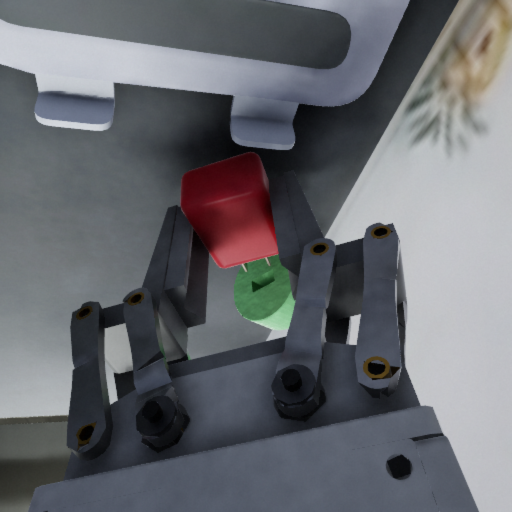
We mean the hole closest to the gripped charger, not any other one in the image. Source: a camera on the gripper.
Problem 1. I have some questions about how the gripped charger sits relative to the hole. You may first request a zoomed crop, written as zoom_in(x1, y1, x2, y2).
zoom_in(110, 130, 320, 340)
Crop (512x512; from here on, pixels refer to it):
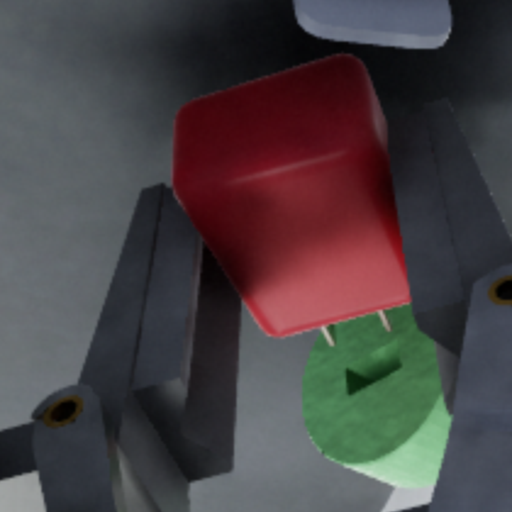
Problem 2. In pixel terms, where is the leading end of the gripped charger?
(360, 328)
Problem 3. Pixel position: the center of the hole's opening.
(372, 367)
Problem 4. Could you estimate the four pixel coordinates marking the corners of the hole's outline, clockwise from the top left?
(344, 367), (397, 338), (401, 368), (347, 396)
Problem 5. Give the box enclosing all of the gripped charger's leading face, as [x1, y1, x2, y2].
[327, 308, 394, 348]
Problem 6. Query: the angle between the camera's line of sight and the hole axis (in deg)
47°
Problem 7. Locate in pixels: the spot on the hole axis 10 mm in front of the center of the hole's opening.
(342, 352)
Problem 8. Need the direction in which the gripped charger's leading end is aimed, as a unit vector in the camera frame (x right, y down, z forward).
[0.29, 0.57, 0.77]
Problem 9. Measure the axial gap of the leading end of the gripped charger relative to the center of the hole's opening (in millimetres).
11.2 mm
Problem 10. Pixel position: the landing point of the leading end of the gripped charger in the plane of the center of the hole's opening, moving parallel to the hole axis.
(394, 346)
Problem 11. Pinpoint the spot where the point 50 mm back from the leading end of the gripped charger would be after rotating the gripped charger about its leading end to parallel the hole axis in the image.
(180, 231)
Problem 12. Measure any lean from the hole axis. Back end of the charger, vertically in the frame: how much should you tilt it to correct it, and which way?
21°, down
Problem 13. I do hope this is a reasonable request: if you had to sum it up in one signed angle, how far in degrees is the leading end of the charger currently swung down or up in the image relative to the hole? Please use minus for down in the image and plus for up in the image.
-21°
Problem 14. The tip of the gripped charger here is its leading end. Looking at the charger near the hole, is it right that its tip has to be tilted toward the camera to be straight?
Yes
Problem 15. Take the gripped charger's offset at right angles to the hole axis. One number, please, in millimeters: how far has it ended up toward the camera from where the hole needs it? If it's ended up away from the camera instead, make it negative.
+2.9 mm
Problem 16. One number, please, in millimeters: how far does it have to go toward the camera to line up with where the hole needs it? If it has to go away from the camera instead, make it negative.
-2.9 mm
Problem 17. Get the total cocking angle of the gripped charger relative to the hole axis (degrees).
25°
